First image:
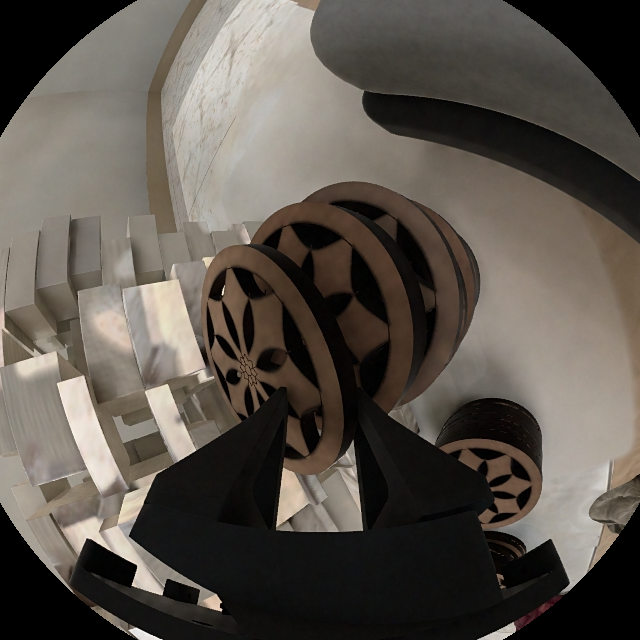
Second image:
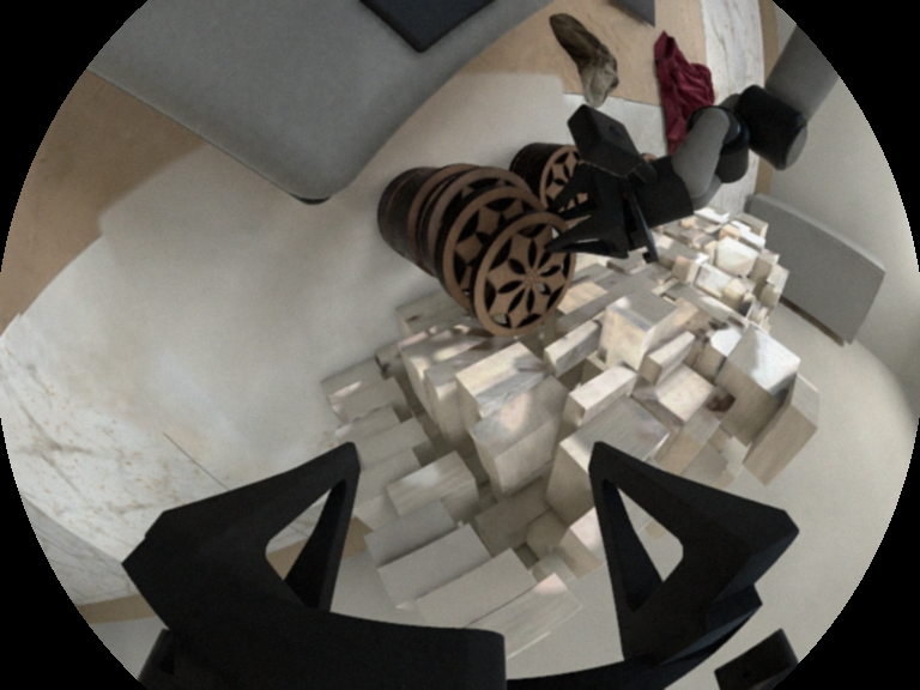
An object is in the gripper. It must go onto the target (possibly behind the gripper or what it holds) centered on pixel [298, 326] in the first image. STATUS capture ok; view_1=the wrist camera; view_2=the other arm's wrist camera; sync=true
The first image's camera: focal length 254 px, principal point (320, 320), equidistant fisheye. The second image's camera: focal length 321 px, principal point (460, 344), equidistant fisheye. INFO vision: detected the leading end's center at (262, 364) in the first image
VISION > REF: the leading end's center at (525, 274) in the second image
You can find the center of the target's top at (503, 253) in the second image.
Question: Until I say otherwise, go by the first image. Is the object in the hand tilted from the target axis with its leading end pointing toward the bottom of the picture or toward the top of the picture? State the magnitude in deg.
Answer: Up, 1°

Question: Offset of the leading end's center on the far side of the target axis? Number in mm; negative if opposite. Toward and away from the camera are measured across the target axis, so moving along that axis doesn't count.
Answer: 19.9

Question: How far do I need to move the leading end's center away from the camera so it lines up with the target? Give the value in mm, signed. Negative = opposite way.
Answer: -19.9

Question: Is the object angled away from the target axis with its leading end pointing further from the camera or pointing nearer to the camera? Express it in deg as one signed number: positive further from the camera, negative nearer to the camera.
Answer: -1

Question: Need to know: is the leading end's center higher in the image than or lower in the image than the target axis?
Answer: Lower

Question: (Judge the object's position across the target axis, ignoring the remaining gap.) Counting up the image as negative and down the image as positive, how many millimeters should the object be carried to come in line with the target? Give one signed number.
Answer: -14.2 mm
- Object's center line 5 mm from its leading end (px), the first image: (255, 367)
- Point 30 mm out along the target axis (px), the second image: (522, 263)
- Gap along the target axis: 19.3 mm
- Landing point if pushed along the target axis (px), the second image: (513, 268)
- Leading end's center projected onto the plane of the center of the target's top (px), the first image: (287, 355)

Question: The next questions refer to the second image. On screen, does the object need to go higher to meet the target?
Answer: Yes

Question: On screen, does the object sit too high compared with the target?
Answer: No
